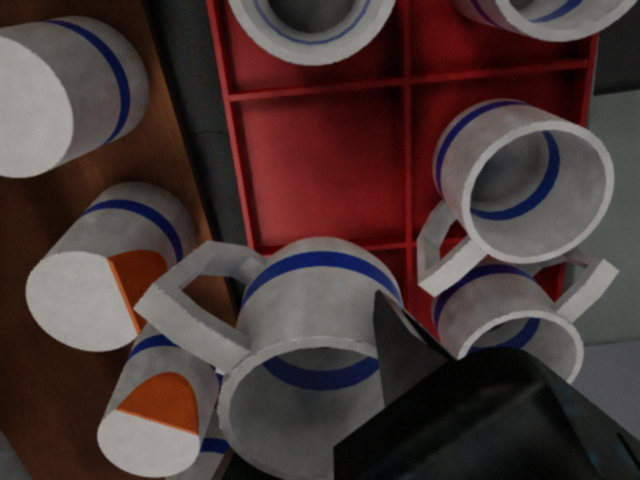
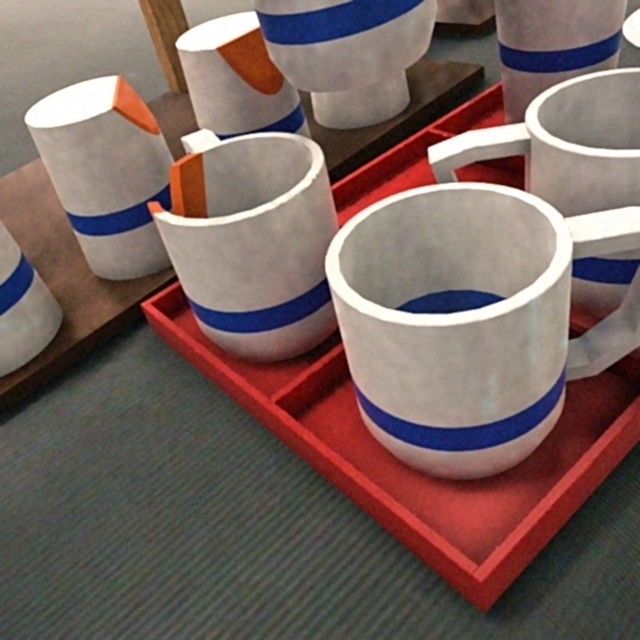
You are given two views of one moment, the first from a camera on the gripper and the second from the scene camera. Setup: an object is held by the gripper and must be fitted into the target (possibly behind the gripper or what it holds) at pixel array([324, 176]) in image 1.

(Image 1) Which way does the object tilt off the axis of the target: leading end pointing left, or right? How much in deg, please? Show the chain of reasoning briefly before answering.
Leading end at x=322, y=293
50 mm back along its center line: x=322, y=396
If it were straight, that would be at x=326, y=387
The difference has a component of 4.5 px left
At about 3.57 px/mm, that's 4.5 / 3.57 = 1.3 mm
Its tail end leans asin(1.3 / 50) = 1° that way, so its leading end points right
Final answer: right, 1°
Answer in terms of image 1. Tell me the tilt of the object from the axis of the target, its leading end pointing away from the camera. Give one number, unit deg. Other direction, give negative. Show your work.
Leading end at x=322, y=293
50 mm back along its center line: x=322, y=396
If it were straight, that would be at x=326, y=387
The difference has a component of 8.5 px farther from the camera
At about 2.76 px/mm, that's 8.5 / 2.76 = 3.1 mm
Its tail end leans asin(3.1 / 50) = 4° that way, so its leading end points closer to the camera
Final answer: -4
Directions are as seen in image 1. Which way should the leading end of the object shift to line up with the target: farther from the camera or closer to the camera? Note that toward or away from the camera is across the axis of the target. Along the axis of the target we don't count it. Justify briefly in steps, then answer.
Image 1: leading end at x=322, y=293, target at x=324, y=176
Image 2: leading end at x=357, y=59, target at x=434, y=187
Let g be the gap along the axis, d the offset away from image 1's camera, and s the offset to the right in image 1
s ≈ -3.6 mm
In image 1 it looks 42.7 mm out along the axis: 0.31 g + 0.95 d + 0.02 s = 42.7
In image 2 it looks 45.6 mm out along the axis: 0.87 g - 0.34 d - 0.36 s = 45.6
Solving: g = 60.8 mm, d = 25.2 mm
Final answer: closer
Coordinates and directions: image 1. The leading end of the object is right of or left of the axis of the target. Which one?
left
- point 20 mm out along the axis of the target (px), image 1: x=325, y=191
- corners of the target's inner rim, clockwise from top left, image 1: x=229, y=101, x=404, y=84, x=406, y=242, x=255, y=256
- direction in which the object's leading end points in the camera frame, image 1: [0.00, -0.48, 0.88]
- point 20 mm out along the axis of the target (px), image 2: x=429, y=142
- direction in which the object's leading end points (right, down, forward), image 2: [0.26, 0.72, 0.64]
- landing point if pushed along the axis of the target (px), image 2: x=383, y=214
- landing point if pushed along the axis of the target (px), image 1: x=319, y=227
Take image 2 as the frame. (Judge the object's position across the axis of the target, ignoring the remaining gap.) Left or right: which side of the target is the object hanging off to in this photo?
left
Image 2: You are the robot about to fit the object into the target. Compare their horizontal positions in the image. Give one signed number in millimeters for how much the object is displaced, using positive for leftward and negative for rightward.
+21.5 mm
